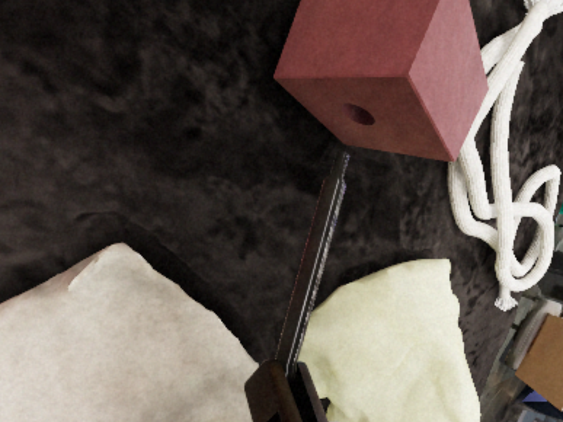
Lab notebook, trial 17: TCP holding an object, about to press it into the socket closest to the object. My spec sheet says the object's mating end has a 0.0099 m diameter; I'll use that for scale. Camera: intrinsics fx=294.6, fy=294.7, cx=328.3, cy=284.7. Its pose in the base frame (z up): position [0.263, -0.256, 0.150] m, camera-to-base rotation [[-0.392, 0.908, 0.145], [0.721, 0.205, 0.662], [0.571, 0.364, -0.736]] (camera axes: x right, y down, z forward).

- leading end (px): [342, 154]
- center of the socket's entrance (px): [357, 114]
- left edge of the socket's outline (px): [341, 106]
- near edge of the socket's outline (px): [361, 107]
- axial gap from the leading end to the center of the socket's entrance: 17.2 mm
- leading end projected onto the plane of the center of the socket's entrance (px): [358, 114]
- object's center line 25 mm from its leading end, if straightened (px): [320, 209]
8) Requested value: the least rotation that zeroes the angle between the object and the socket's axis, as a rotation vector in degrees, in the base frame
[0, 12, 0]
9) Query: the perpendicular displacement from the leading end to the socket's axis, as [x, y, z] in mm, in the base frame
[0.0, 0.0, -0.7]
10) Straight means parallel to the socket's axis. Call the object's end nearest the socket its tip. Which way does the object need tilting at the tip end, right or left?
Right
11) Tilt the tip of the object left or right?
Right
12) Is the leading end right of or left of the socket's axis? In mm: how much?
0.4 mm right
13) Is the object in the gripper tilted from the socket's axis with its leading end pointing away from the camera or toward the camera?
away
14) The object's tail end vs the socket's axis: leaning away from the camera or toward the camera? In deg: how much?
9.6° toward
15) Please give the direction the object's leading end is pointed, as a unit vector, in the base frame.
[-0.98, 0.00, -0.20]
